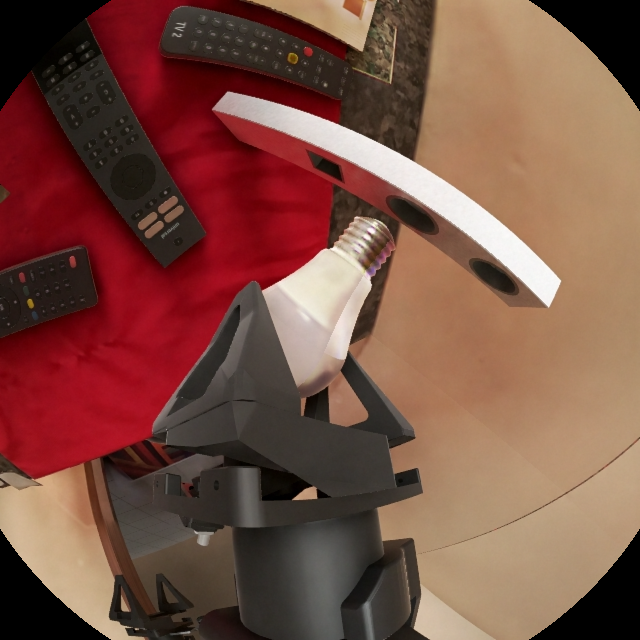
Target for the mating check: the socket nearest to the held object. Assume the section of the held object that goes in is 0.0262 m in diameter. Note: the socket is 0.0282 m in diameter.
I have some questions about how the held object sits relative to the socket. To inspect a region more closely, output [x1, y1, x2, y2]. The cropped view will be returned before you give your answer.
[170, 80, 480, 390]
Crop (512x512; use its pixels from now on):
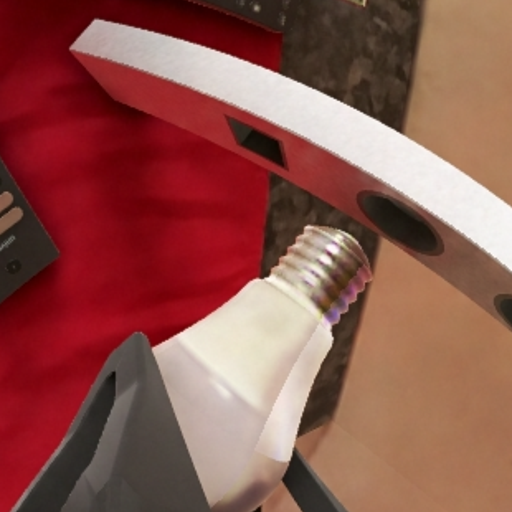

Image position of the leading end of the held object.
(349, 239)

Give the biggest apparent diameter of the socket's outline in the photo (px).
88

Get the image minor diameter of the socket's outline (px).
31

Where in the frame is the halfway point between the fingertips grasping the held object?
(199, 390)

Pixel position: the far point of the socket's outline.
(390, 235)

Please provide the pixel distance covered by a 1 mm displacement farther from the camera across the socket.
1.1

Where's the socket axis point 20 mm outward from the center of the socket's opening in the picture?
(367, 272)

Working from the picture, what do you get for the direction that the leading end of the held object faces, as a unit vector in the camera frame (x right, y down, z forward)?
[0.61, -0.78, -0.14]

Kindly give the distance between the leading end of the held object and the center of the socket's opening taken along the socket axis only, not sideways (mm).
15

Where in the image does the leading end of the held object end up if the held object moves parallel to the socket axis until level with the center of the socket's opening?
(374, 203)

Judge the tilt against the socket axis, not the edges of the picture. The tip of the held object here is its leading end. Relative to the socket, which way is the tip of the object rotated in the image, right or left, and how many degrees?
Right, 4 degrees

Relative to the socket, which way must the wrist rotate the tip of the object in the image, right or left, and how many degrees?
Left, 4 degrees

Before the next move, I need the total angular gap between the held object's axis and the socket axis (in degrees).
4
